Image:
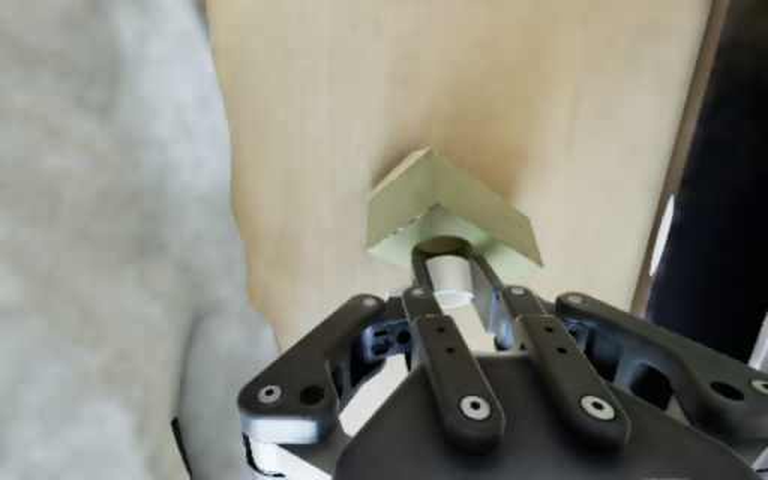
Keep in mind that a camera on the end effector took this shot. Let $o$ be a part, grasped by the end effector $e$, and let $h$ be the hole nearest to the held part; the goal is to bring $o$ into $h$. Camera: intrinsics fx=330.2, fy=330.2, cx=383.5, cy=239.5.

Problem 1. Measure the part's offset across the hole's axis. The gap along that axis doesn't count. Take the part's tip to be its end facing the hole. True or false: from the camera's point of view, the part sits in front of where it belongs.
False
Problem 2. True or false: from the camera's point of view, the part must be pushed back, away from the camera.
False
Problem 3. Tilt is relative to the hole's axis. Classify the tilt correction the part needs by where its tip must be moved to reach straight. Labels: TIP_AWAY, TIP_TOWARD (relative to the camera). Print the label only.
TIP_AWAY
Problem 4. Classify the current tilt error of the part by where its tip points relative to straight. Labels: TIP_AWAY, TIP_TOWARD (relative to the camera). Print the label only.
TIP_TOWARD
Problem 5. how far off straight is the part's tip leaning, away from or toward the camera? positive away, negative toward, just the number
-5.7°
